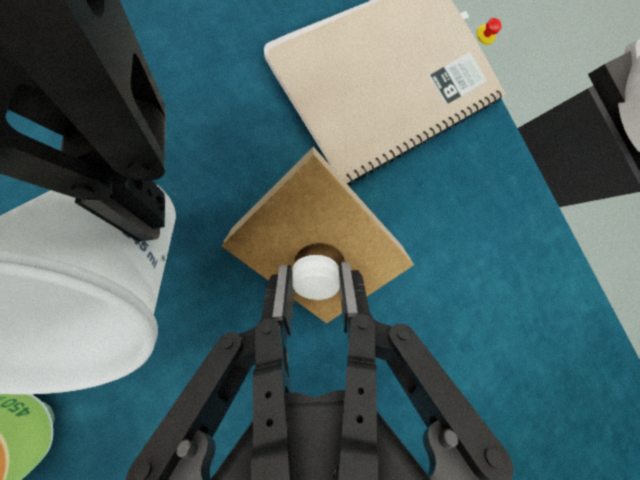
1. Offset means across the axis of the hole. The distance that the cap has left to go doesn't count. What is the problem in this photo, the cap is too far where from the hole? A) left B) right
A
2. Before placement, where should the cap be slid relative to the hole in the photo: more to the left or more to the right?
It should be slid more to the right.
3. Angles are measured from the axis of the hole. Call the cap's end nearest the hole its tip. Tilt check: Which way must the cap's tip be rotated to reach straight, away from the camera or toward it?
The tip must be rotated 15° away from the camera.
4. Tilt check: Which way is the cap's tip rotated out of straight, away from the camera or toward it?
The tip is rotated 15° toward the camera.
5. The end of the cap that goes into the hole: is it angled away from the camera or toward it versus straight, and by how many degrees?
Toward the camera, 15°
